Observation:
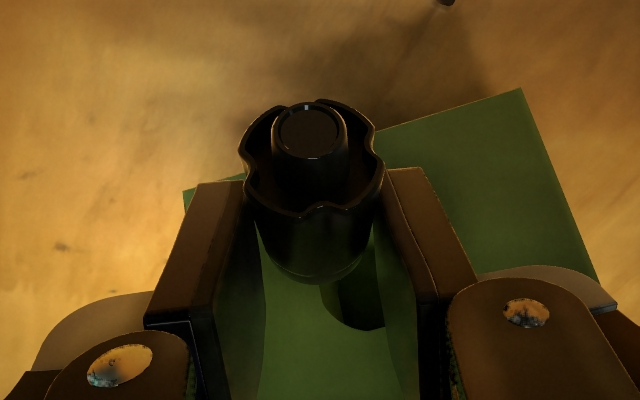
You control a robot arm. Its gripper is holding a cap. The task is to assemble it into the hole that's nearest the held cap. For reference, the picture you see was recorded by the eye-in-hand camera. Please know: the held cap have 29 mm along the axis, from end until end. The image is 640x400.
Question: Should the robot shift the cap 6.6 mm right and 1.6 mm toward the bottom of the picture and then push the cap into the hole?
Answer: No. Tilt the cap's back end 13 degrees left and 8 degrees toward the bottom of the picture, pivoting on its leading end. Then make that move, and slide it straight in.
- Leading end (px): (316, 239)
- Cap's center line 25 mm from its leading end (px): (309, 147)
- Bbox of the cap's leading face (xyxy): [266, 197, 365, 286]
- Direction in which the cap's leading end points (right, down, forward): [0.03, 0.51, 0.86]
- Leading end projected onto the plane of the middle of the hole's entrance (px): (335, 264)
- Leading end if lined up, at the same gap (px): (357, 246)
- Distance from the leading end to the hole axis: 6.8 mm
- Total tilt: 15 degrees
